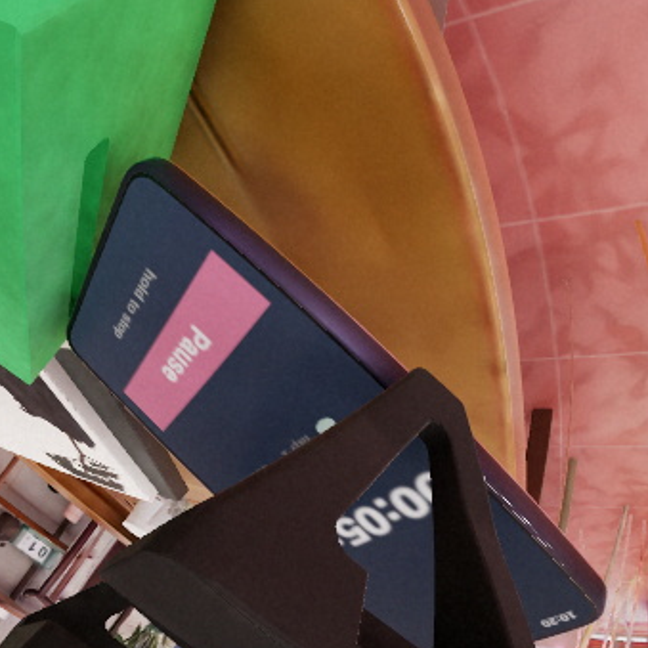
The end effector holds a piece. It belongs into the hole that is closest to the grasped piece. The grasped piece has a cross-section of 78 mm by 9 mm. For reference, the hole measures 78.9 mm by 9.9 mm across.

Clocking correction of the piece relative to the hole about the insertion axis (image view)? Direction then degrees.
CCW 13 deg
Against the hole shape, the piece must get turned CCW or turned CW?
CCW
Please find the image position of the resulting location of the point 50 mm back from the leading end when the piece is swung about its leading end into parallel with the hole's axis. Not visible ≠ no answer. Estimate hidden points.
[253, 352]
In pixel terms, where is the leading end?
[98, 257]
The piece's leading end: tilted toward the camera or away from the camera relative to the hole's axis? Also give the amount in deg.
Away, 8°
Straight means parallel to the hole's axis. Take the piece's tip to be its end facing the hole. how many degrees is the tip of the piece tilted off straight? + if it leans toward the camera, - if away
-8°
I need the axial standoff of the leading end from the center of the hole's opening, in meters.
0.0042 m
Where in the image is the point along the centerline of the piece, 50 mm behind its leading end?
[230, 384]
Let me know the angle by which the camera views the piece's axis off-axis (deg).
69°
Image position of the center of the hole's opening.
[84, 247]
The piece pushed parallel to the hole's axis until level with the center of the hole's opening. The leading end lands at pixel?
[85, 249]
